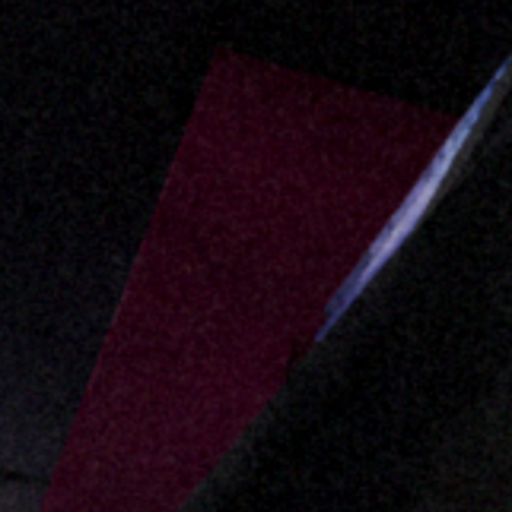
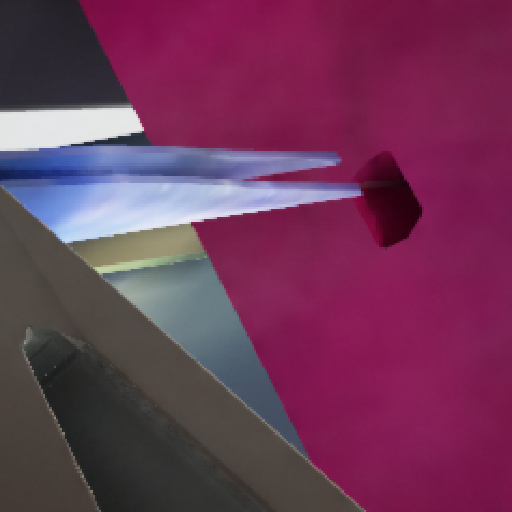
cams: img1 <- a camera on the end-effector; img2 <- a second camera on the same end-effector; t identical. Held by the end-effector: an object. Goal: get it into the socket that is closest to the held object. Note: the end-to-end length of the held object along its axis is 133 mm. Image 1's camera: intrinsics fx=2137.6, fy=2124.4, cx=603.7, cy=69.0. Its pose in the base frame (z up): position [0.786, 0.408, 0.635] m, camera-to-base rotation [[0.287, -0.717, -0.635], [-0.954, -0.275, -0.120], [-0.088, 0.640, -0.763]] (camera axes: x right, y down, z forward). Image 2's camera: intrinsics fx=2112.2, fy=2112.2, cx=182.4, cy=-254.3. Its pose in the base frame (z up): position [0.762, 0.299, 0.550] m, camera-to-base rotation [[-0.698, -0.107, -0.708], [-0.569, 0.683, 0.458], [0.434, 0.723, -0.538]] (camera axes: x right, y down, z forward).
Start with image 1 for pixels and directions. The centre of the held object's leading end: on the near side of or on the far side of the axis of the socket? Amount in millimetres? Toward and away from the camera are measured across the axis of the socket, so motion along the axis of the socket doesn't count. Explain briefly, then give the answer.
Image 1: leading end at (322, 323), socket at (316, 362)
Image 2: leading end at (346, 173), socket at (385, 201)
Let g be the gap along the axis, d the offset away from image 1's camera, and s the offset to the right in image 1
s ≈ -0.6 mm
In image 1 it looks 4.1 mm out along the axis: 0.65 g + 0.76 d = 4.1
In image 2 it looks -2.6 mm across the axis (down is positive): -0.87 d - 0.49 s = -2.6
Solving: g = 2.4 mm, d = 3.3 mm
Answer: Far side, 3.3 mm
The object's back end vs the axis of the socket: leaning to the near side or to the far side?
Near side
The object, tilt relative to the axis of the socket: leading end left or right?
Left
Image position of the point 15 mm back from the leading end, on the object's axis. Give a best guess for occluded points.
(382, 260)
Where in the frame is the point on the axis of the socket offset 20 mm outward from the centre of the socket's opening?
(357, 235)
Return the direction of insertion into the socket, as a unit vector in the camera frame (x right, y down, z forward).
[-0.29, 0.72, 0.63]
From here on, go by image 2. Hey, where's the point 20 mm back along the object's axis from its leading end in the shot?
(249, 182)
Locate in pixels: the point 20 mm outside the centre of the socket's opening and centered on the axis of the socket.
(229, 212)
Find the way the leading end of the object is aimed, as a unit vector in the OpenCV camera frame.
[0.45, 0.14, 0.88]
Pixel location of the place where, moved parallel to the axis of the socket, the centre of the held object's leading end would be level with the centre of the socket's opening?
(363, 172)
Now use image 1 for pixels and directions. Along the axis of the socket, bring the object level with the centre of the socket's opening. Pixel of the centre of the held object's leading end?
(318, 338)
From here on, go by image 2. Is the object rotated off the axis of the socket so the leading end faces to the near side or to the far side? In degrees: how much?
Far side, 17 degrees
